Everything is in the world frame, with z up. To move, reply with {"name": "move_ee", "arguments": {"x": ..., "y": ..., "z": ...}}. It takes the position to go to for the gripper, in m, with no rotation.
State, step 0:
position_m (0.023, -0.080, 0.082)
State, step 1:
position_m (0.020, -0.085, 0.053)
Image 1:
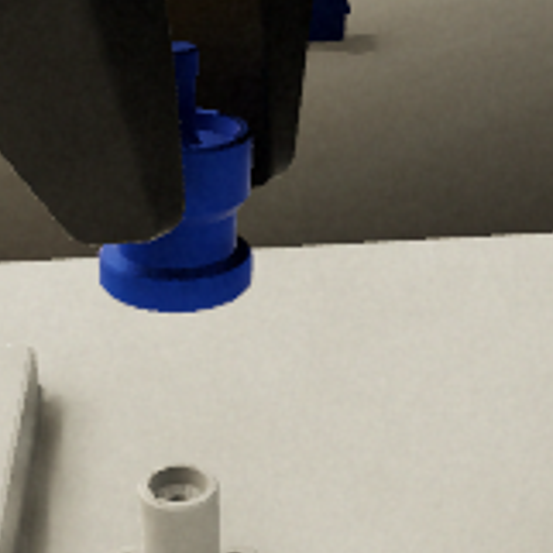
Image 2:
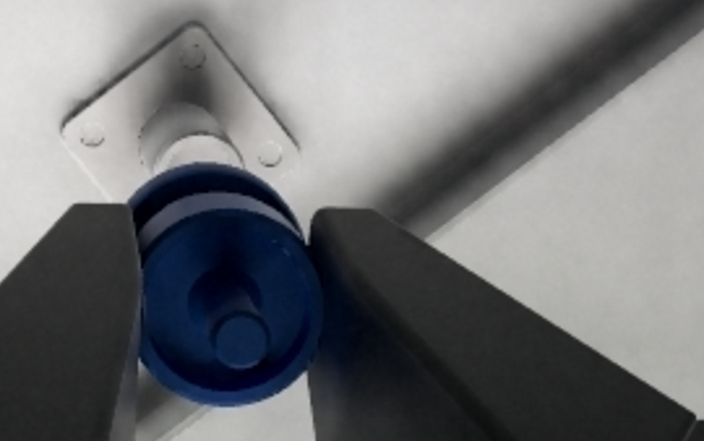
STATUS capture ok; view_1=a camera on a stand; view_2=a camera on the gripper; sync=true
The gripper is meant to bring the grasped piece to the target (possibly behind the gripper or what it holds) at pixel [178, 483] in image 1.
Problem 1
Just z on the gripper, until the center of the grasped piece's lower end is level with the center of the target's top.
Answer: {"name": "move_ee", "arguments": {"x": 0.020, "y": -0.085, "z": 0.031}}
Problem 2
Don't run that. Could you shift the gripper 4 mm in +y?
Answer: {"name": "move_ee", "arguments": {"x": 0.020, "y": -0.081, "z": 0.053}}
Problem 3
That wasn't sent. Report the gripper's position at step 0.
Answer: (0.023, -0.080, 0.082)
